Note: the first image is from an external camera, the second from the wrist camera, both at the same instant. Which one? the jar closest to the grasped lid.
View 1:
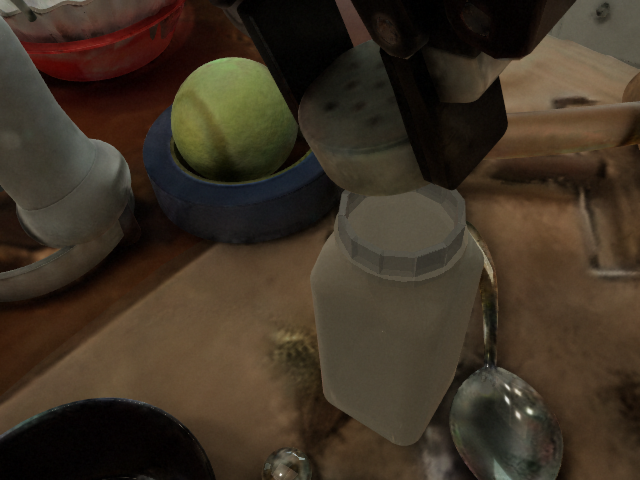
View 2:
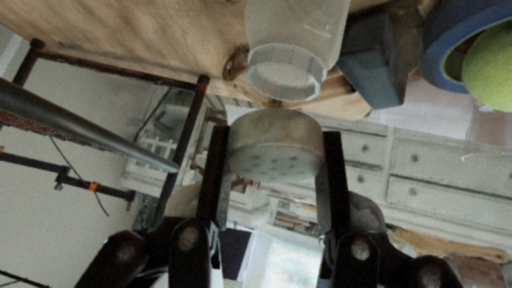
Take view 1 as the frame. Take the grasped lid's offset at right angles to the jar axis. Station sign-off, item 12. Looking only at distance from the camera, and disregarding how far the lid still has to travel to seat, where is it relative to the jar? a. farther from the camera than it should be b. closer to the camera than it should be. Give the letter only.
a
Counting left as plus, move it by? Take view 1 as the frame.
-2.1 mm
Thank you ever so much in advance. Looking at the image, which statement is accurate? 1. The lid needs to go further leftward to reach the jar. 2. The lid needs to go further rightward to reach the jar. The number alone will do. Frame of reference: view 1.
2
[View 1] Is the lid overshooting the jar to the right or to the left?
left
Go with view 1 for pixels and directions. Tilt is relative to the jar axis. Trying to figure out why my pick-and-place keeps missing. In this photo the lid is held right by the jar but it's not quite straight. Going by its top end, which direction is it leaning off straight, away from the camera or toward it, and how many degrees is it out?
Toward the camera, 5°
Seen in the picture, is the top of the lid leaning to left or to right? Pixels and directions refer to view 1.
left
